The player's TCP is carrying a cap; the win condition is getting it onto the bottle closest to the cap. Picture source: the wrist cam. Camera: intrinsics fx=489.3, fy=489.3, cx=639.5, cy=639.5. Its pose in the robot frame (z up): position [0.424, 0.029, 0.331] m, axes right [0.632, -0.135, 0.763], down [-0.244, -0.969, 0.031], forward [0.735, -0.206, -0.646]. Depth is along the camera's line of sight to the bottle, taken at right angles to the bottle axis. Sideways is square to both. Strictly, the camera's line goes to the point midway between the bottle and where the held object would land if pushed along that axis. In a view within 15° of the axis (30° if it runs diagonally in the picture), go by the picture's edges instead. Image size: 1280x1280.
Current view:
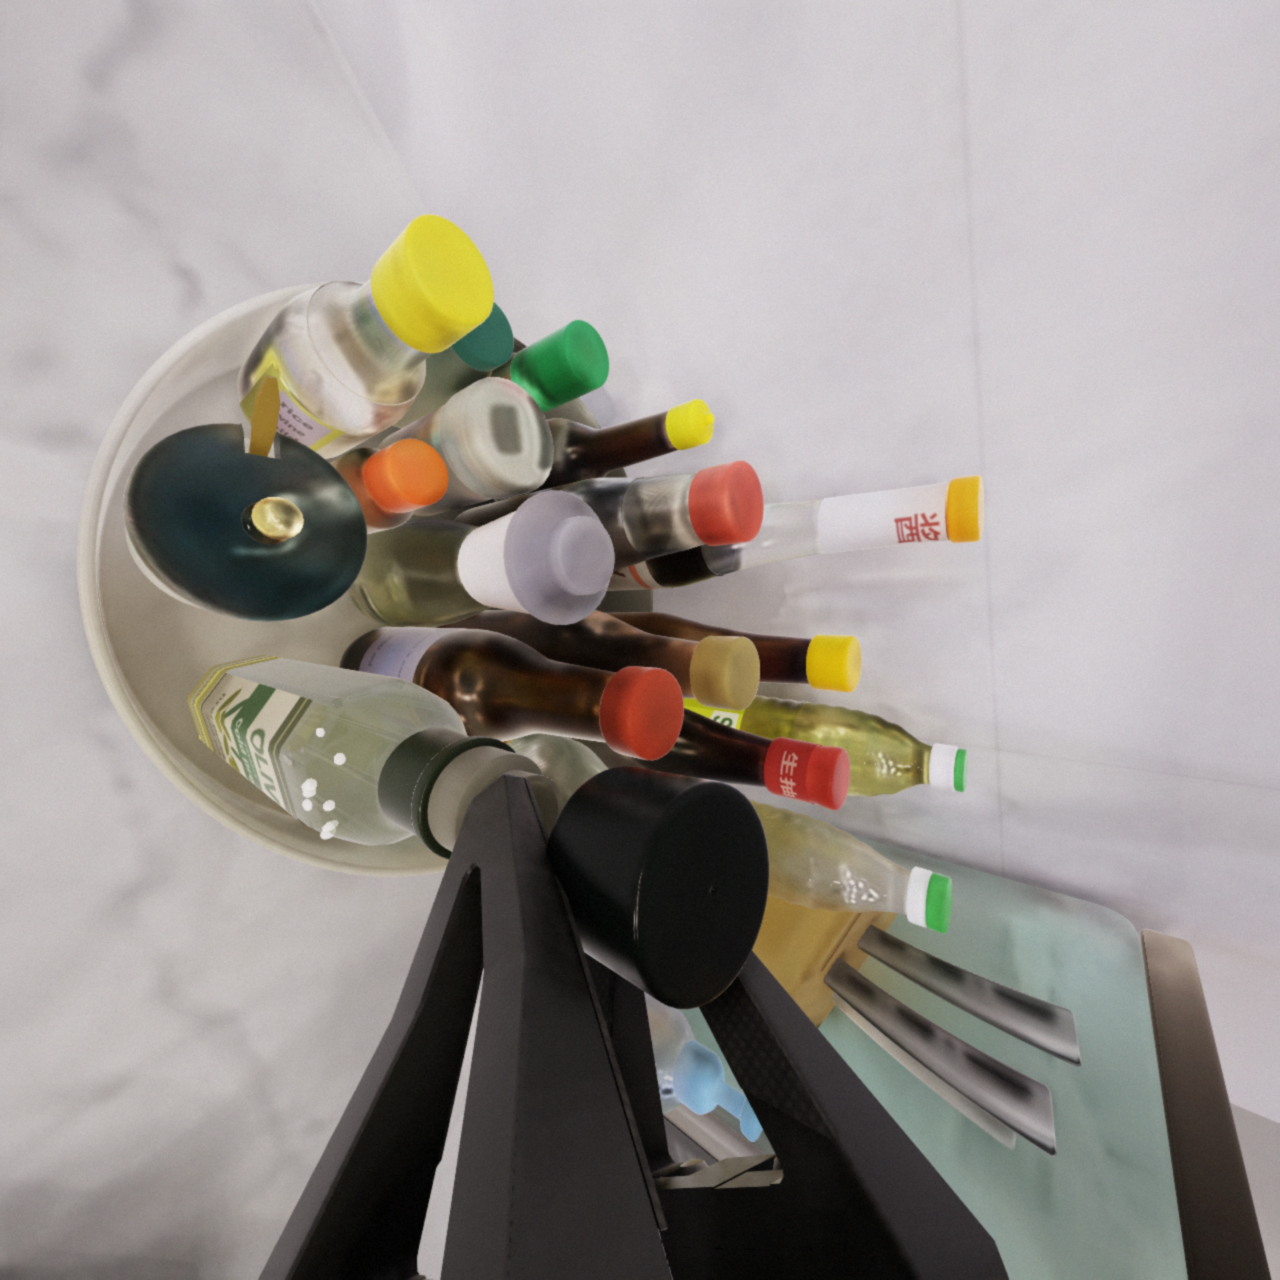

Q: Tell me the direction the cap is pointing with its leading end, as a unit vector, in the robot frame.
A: [0.09, -0.14, -0.99]
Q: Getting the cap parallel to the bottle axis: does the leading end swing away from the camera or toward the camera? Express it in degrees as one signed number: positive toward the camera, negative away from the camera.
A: 9
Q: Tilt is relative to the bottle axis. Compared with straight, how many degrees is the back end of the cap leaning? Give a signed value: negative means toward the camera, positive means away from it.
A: -9°
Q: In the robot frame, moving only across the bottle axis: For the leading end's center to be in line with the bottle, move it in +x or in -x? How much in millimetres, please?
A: +x, 1 mm
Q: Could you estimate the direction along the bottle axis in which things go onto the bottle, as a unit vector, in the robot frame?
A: [0.00, 0.00, -1.00]
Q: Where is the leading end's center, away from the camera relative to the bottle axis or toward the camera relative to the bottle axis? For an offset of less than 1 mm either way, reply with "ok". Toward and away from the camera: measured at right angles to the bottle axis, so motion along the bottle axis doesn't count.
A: toward
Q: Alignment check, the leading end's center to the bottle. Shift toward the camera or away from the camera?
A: away
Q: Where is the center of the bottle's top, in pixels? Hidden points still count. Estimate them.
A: [529, 820]
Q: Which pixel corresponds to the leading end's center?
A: [615, 853]
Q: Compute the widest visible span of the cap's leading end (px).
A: 188 px
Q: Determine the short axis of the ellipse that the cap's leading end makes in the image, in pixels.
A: 127 px
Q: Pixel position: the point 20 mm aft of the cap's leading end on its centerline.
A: [702, 886]
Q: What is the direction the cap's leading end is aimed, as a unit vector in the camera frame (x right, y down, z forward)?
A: [-0.67, 0.08, 0.73]
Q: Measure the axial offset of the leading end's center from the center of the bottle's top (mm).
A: 26 mm
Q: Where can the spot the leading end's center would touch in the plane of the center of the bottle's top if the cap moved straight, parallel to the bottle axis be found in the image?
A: [525, 815]
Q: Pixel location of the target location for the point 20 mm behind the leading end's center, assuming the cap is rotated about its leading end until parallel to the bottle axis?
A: [712, 895]
